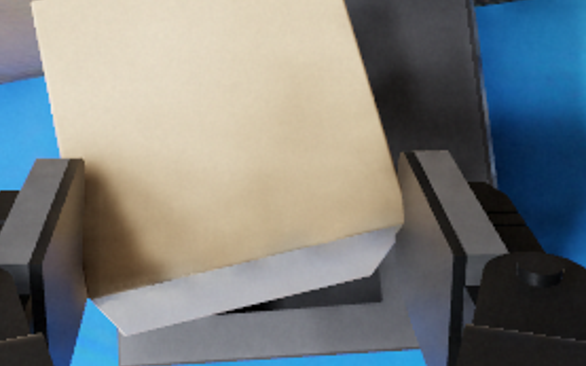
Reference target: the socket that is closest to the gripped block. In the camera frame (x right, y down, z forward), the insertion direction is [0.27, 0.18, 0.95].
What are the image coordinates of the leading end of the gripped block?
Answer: (220, 184)
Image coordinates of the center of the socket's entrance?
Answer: (263, 199)
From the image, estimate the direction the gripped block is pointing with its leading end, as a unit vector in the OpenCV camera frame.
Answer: [0.00, 0.33, 0.95]
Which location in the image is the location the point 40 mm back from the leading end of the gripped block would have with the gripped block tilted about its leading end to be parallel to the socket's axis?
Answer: (147, 160)
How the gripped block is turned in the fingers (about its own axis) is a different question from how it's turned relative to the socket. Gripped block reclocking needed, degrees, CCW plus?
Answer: -12.6°
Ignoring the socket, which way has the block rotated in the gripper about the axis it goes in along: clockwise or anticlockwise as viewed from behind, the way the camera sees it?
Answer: anticlockwise
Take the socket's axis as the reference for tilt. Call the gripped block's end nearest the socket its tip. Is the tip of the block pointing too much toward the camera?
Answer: No
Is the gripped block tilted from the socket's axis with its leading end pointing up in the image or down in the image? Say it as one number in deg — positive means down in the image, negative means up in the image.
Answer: 13.1
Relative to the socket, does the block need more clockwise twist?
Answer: Yes.
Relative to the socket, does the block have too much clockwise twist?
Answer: No.
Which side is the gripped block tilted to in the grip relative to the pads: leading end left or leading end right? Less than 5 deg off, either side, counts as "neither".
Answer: neither
